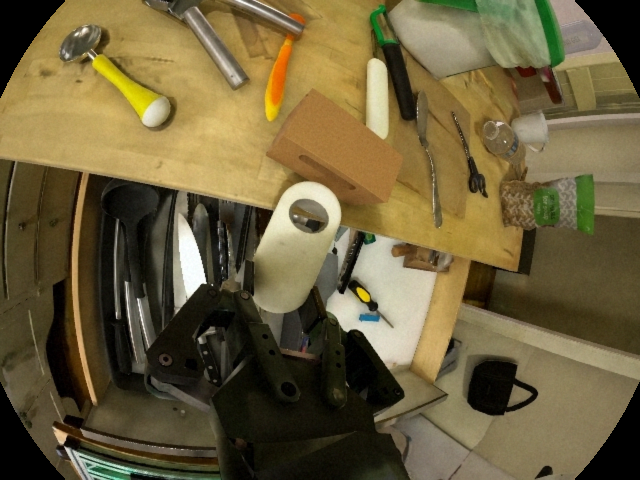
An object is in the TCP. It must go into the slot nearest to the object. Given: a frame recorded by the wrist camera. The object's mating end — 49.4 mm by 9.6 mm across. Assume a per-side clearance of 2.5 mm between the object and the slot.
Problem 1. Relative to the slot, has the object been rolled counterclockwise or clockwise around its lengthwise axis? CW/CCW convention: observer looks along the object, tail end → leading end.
Counterclockwise

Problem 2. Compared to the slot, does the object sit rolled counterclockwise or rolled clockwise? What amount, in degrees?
14° counterclockwise

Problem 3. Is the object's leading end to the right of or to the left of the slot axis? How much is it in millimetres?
0.1 mm right

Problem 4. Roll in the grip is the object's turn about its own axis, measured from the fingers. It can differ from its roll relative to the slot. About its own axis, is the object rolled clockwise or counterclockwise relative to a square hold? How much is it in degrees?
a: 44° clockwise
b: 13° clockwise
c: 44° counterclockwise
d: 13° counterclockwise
d

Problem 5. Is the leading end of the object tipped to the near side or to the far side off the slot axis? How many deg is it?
0°

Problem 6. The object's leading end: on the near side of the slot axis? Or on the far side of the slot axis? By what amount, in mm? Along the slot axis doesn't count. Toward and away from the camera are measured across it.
Hard to tell from this view: somewhere between 5.0 mm to the near side and 5.0 mm to the far side. A closer look or another angle would help.

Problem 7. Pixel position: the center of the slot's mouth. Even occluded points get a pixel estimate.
(327, 173)

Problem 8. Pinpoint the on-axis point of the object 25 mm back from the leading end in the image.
(309, 213)

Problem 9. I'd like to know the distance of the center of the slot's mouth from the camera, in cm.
19.6 cm

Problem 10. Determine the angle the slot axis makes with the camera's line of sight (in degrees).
69

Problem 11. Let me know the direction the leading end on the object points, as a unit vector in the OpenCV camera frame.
[0.40, -0.91, 0.11]

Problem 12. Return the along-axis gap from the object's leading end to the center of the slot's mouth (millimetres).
12.0

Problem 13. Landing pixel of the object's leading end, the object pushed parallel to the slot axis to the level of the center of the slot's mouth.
(328, 172)

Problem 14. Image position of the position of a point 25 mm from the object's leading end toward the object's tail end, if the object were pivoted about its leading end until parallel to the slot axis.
(309, 213)
